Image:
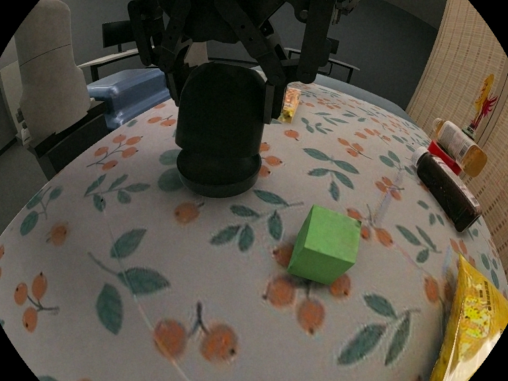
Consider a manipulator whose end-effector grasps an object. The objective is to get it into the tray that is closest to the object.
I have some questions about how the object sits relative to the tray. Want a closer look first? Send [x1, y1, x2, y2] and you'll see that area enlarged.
[130, 40, 330, 240]
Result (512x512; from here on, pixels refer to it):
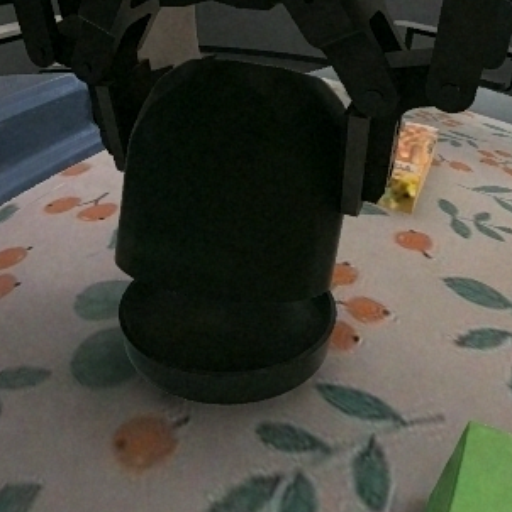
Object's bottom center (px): (224,262)
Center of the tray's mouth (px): (227,300)
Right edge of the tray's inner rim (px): (330,302)
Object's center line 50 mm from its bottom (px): (246,121)
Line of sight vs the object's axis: 73.6°
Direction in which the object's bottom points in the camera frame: [-0.19, 0.86, 0.47]
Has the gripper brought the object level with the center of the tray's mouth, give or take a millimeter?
No
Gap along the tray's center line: 19.5 mm
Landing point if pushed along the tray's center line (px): (223,306)
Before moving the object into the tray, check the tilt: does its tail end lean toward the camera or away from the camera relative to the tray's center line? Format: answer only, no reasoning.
Away
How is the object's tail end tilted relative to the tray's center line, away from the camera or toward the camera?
Away
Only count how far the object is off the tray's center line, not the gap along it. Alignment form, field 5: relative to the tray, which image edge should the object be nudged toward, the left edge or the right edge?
Right edge
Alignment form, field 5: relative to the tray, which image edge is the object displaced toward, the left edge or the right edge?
Left edge
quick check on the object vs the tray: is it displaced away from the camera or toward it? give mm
toward the camera, 4.2 mm
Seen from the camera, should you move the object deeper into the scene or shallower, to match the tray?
Deeper
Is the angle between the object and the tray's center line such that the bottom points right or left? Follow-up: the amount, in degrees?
Left, 6.4°
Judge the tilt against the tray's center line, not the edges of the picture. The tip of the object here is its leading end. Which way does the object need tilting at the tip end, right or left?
Right
